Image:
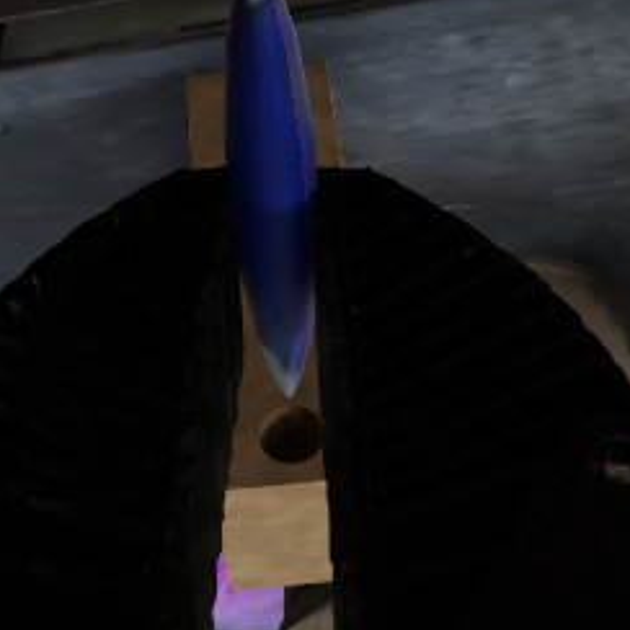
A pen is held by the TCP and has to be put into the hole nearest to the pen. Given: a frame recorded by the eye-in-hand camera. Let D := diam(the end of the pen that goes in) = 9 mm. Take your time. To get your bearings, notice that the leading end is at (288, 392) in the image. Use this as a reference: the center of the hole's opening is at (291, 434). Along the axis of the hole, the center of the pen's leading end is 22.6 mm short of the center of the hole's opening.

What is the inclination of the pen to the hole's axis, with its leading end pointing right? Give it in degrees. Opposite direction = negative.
0
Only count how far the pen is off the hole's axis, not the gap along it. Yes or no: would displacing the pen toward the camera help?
No
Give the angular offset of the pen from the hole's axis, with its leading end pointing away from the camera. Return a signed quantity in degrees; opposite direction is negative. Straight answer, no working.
1
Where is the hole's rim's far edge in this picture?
(289, 405)
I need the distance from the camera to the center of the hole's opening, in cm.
19.8 cm
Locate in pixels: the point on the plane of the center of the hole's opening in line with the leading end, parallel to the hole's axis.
(294, 454)
